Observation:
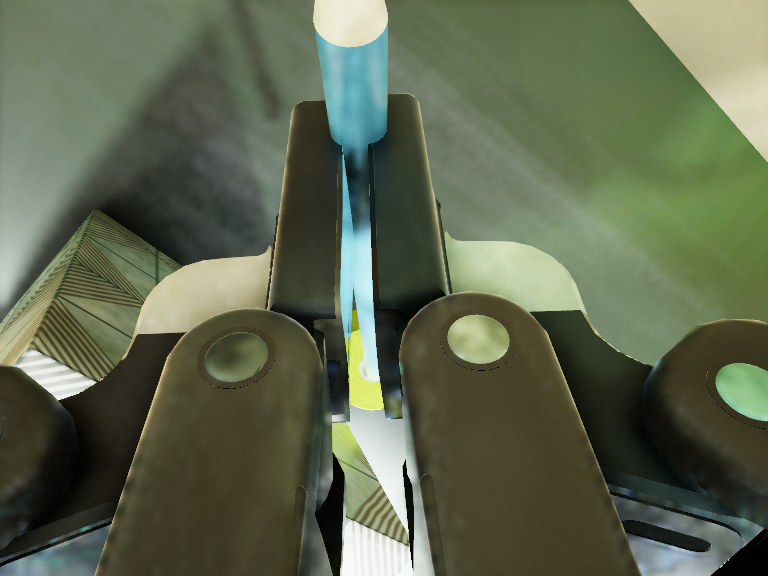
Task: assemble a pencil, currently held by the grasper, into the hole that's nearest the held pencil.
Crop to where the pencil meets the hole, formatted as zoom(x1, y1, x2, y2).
zoom(320, 330, 420, 430)
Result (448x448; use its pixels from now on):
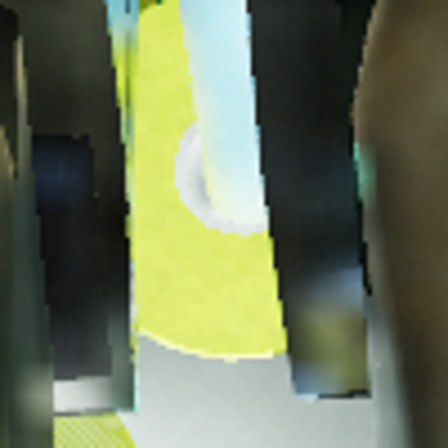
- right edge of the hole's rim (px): x=293, y=169
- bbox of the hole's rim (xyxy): [186, 114, 292, 223]
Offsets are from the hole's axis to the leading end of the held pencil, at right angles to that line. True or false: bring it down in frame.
False
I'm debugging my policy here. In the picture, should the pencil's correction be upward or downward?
Upward
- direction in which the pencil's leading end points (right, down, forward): [0.00, 0.34, 0.94]
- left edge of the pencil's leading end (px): x=206, y=185
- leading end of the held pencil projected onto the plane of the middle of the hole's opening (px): x=212, y=188
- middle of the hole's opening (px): x=239, y=168
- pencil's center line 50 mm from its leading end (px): x=238, y=13
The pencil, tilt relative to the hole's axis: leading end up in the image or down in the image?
down
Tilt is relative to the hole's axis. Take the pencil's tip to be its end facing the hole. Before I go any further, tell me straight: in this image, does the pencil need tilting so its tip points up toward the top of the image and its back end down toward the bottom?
Yes
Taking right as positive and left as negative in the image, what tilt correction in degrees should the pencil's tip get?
-7.5°
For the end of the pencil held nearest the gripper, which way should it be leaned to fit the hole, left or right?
right
